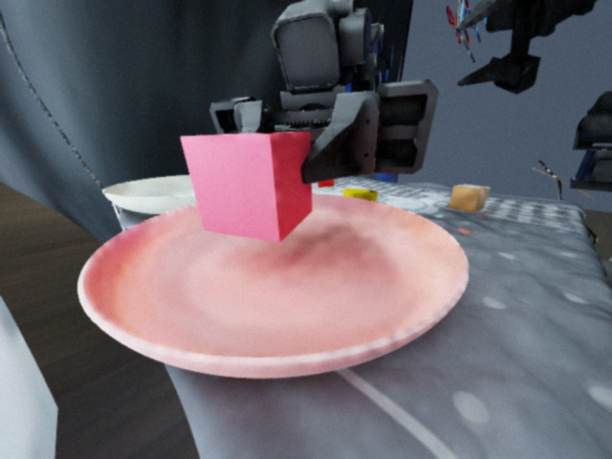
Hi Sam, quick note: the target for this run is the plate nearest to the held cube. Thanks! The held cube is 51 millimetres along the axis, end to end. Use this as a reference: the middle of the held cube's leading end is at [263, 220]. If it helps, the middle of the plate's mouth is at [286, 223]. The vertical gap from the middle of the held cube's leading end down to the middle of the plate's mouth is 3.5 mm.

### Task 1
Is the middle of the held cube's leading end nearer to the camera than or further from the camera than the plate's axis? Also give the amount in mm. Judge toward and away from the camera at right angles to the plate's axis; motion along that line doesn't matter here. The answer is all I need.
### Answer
nearer, 1.9 mm
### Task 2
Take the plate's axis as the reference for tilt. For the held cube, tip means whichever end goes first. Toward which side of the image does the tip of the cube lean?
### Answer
Right
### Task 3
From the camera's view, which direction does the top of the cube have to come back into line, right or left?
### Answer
Right
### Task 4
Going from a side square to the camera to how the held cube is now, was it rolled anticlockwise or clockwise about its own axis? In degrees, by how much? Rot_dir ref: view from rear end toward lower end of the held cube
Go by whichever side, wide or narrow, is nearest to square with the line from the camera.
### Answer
clockwise, 34°
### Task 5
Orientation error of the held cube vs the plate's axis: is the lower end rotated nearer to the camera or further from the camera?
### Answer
further
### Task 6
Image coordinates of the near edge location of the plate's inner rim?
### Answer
[313, 353]
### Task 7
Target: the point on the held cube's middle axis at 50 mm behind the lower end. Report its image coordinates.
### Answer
[252, 135]
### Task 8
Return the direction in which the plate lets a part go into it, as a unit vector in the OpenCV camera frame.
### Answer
[0.00, 0.93, 0.36]
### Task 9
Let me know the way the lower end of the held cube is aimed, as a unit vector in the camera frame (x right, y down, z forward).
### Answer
[0.03, 0.91, 0.42]
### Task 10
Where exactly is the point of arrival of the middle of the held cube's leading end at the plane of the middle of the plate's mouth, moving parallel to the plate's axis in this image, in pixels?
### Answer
[263, 225]
